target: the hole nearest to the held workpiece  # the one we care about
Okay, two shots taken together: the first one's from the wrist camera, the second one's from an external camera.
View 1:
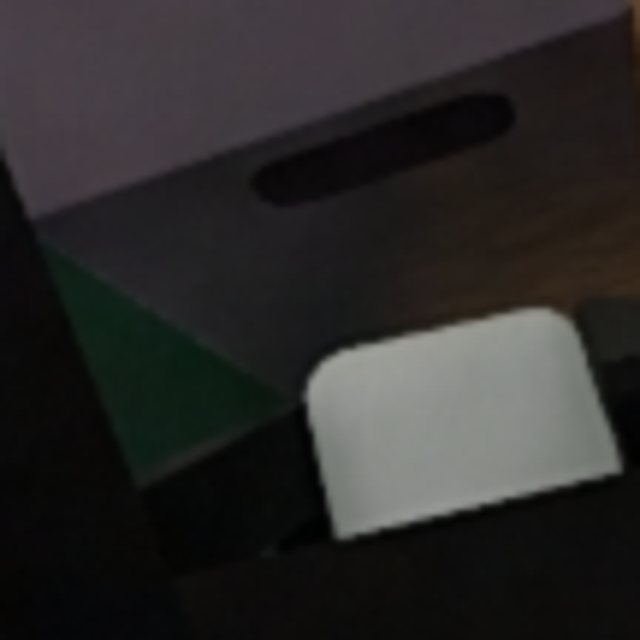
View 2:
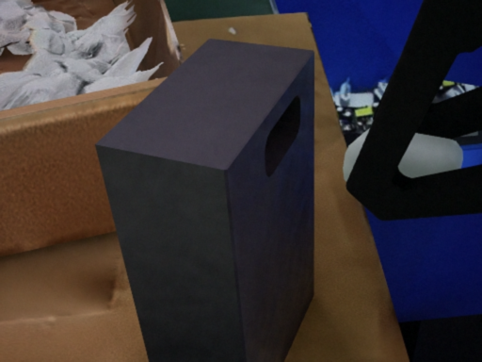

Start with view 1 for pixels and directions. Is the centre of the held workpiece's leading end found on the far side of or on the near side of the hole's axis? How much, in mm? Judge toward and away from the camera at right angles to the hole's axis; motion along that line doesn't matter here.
Far side, 1.8 mm
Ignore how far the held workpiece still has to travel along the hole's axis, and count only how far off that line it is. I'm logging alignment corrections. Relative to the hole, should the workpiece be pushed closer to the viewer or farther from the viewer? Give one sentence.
It should be pushed closer to the viewer.
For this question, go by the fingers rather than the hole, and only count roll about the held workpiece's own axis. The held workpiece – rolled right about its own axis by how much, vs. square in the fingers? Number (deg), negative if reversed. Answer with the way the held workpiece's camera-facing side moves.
21
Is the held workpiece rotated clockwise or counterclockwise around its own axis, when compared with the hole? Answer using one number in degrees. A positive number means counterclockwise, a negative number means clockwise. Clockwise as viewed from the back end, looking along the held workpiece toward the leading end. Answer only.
-20
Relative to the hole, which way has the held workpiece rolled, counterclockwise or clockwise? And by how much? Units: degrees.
Clockwise, 20°
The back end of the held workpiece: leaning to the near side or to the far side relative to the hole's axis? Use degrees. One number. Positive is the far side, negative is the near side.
1
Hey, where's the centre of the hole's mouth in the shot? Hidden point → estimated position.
[383, 152]
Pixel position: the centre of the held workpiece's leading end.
[431, 336]
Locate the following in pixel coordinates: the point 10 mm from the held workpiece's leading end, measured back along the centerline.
[458, 427]
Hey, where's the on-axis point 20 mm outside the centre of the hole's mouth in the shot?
[431, 317]
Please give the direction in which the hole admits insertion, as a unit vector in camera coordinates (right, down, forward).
[-0.23, -0.85, 0.47]
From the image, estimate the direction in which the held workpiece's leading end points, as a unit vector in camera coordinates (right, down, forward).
[-0.24, -0.86, 0.45]
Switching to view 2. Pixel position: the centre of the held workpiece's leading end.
[352, 153]
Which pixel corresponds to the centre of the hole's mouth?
[283, 135]
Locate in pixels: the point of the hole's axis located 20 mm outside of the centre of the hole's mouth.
[348, 146]
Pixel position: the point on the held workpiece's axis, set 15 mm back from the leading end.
[404, 163]
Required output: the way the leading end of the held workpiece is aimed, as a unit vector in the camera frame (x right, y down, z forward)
[-0.92, -0.20, 0.34]
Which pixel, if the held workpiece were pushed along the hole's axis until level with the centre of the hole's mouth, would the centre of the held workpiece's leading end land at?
[283, 141]
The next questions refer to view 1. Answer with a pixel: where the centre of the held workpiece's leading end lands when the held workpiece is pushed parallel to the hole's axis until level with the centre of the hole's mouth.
[379, 159]
